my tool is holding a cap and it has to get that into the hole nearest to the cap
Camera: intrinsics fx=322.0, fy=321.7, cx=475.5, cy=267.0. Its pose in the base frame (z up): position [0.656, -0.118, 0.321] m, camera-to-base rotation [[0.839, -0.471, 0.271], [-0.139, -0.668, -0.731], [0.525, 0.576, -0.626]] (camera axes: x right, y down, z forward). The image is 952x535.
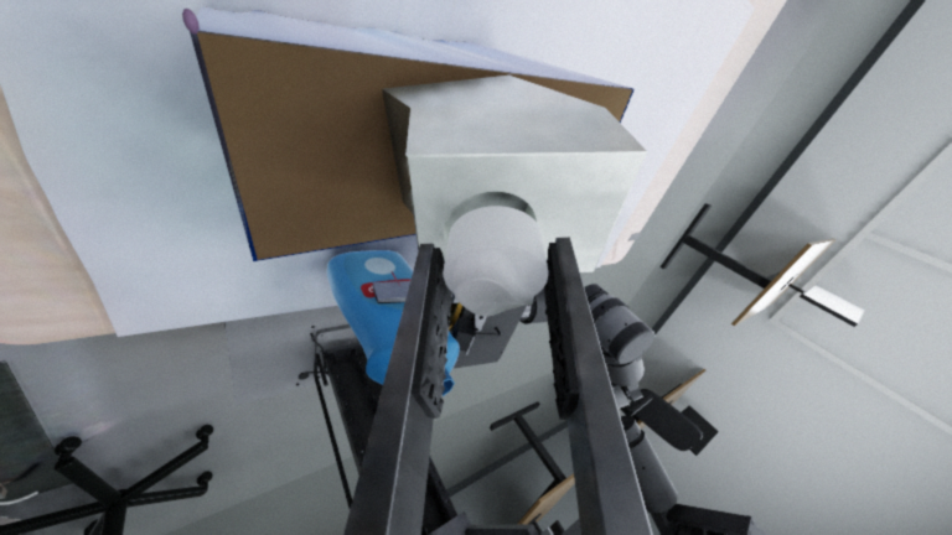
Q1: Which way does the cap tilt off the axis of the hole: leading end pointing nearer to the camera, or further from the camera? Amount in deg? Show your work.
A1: If it were straight, the cap would be seen about 43° from end-on
It's seen about 47° from end-on
Its tail end leans 47 - 43 = 4° further from the camera, so its leading end points nearer to the camera
Final answer: Nearer, 4°
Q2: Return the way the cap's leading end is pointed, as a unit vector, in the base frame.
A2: [0.57, 0.07, -0.82]
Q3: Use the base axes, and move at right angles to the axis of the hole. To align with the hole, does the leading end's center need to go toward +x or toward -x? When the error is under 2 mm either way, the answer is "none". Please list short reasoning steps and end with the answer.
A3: Move to the right ≈ -1.0 mm, along [0.89, 0.05, 0.44]
Move further from the camera ≈ 5.1 mm, along [0.04, -1.00, 0.02]
x: -1.0 × 0.89 + 5.1 × 0.04 = -0.7 mm
Final answer: none
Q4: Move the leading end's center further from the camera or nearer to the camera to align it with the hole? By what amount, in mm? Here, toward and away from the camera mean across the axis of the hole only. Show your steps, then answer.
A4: Leading end at [495, 241], hole at [490, 231]
Gap along the axis ≈ 11.3 mm
Pushed straight in, it lands at [490, 220]
Its miss has a component of 10.5 px nearer to the camera
Scale that way ≈ 2.08 px/mm
Offset = 10.5 / 2.08 = 5.0 mm
Final answer: Further, 5.0 mm
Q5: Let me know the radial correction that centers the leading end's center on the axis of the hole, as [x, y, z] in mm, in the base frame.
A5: [-0.6, -5.1, -0.3]
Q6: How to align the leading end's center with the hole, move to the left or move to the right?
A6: Left
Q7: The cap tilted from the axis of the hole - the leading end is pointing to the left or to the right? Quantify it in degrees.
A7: Right, 9°
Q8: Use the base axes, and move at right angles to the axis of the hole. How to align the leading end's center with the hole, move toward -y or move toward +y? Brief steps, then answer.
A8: Move to the right ≈ -1.0 mm, along [0.89, 0.05, 0.44]
Move further from the camera ≈ 5.1 mm, along [0.04, -1.00, 0.02]
y: -1.0 × 0.05 + 5.1 × -1.0 = -5.1 mm
Final answer: -y
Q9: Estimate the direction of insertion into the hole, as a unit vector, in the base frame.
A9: [0.44, 0.00, -0.90]
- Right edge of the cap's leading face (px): [542, 237]
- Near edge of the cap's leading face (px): [487, 206]
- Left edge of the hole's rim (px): [445, 241]
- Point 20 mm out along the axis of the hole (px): [498, 270]
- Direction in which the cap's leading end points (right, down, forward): [0.04, -0.79, 0.62]
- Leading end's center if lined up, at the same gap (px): [494, 252]
